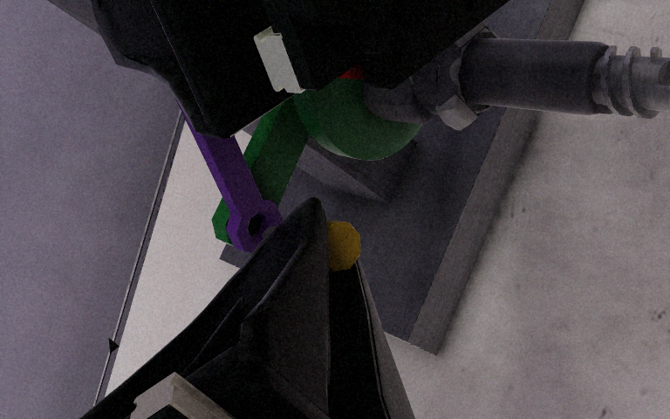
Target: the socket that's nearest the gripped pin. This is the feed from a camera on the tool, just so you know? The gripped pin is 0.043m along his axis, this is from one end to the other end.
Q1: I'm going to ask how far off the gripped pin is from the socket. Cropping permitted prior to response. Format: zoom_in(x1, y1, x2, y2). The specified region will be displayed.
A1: zoom_in(210, 170, 310, 270)
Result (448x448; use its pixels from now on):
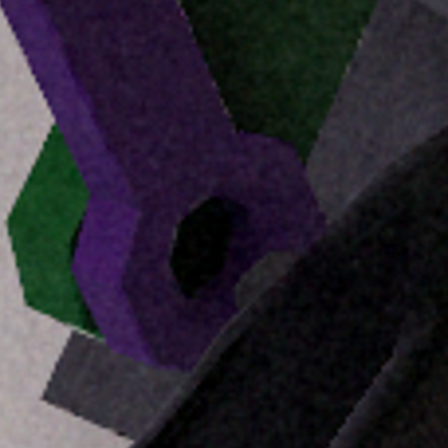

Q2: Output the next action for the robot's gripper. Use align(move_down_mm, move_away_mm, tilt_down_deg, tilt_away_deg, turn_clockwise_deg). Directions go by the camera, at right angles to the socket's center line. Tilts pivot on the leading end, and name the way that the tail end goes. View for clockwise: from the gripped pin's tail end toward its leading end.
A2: align(-2.0, 0.1, 5, 13, 0)
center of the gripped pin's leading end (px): [249, 292]
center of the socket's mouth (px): [225, 254]
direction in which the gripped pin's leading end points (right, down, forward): [-0.56, -0.04, 0.83]
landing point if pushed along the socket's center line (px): [215, 280]
